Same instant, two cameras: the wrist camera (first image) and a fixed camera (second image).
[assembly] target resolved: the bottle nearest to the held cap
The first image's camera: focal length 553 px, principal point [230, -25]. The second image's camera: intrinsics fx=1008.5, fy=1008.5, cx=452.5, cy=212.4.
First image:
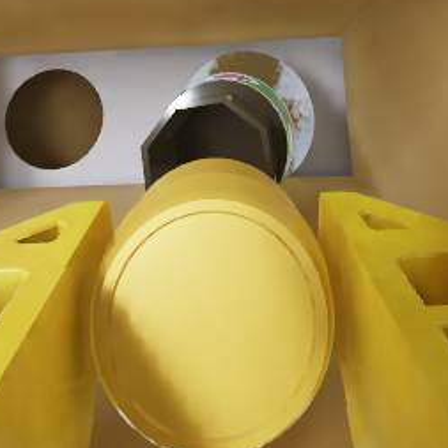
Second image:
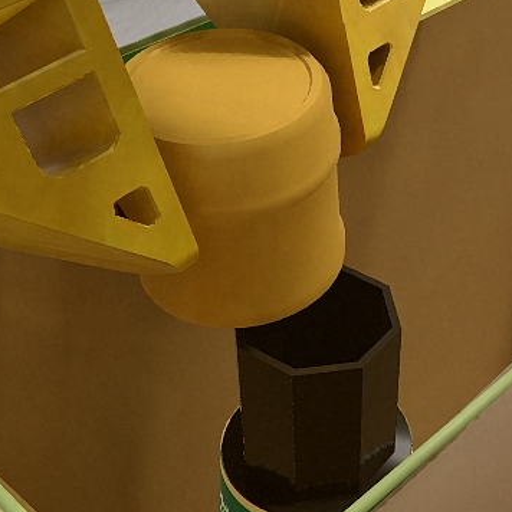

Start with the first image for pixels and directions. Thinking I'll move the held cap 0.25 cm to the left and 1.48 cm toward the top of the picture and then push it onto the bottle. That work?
No. Swing the held cap's rear end 6° to the left, pivoting on its leading end. Then make that move, and push it straight on.

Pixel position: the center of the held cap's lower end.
[215, 251]

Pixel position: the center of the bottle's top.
[206, 164]

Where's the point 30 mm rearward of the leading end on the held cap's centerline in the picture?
[212, 311]

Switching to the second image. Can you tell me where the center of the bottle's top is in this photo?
[316, 315]

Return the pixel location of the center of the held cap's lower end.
[243, 252]

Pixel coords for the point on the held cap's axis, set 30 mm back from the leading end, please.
[221, 104]

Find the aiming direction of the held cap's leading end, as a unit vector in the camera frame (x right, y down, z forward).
[-0.03, 0.75, 0.66]

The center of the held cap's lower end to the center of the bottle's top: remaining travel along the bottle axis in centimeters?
0.61 cm

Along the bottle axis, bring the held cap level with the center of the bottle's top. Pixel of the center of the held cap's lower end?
[244, 280]

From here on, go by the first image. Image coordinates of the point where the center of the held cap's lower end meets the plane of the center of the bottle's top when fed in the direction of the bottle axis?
[218, 242]

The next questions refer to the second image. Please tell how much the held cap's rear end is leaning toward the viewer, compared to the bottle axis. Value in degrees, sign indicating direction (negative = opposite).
5

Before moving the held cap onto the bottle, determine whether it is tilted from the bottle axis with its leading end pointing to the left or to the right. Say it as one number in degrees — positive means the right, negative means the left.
3
